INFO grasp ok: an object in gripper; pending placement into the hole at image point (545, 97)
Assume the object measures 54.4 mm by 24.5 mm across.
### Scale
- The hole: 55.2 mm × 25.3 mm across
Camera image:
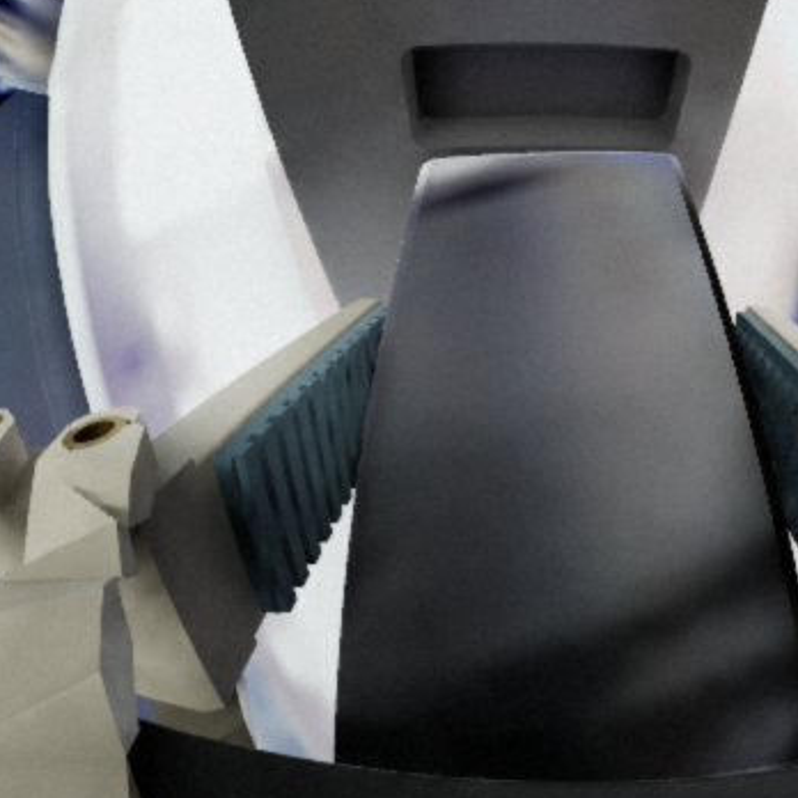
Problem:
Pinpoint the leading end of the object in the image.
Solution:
(550, 194)
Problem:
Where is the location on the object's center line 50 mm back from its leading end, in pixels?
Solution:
(558, 370)
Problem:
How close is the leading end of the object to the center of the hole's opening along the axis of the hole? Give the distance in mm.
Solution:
4.3 mm
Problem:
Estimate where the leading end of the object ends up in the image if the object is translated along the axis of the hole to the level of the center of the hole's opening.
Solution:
(549, 181)
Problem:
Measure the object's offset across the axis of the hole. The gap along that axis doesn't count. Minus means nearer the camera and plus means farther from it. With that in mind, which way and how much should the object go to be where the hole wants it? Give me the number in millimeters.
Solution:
-23.2 mm
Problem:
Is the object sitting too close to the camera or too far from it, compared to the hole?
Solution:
Too far
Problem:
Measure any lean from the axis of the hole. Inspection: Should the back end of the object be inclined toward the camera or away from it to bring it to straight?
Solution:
The back end should be inclined 8° away from the camera.
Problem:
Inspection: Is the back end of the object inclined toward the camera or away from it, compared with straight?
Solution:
The back end is inclined 8° toward the camera.
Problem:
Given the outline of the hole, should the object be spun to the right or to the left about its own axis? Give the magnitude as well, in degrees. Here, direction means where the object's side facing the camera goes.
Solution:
right, 2 degrees
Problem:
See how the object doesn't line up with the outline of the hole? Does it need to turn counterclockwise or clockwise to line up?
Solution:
clockwise
